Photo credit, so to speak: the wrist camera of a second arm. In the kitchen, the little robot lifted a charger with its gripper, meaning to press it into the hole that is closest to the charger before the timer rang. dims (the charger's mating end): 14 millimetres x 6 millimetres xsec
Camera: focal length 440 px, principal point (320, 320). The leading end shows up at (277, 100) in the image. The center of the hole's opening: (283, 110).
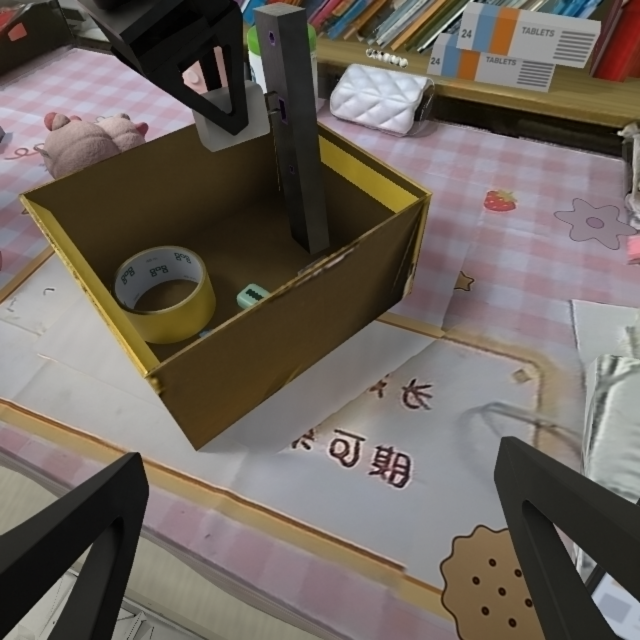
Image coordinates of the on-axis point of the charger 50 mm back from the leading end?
(218, 119)
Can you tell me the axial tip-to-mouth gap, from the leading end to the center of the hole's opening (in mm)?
5.0 mm
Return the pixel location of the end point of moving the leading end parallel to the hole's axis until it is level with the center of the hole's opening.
(283, 99)
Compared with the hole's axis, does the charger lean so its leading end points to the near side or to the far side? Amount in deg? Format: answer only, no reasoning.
Far side, 0.9 deg
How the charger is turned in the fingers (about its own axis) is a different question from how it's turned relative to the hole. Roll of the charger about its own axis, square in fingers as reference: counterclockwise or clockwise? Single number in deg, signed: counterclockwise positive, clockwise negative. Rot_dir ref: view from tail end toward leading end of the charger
6.1
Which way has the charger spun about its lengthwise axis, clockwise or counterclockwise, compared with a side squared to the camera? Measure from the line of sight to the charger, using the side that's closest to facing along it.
Clockwise
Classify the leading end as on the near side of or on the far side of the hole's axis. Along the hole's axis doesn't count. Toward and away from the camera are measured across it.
Near side
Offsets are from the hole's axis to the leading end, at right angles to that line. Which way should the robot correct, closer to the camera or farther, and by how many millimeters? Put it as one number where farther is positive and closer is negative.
+6.7 mm
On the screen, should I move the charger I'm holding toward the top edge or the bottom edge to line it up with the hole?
bottom
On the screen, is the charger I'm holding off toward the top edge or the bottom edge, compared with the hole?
top
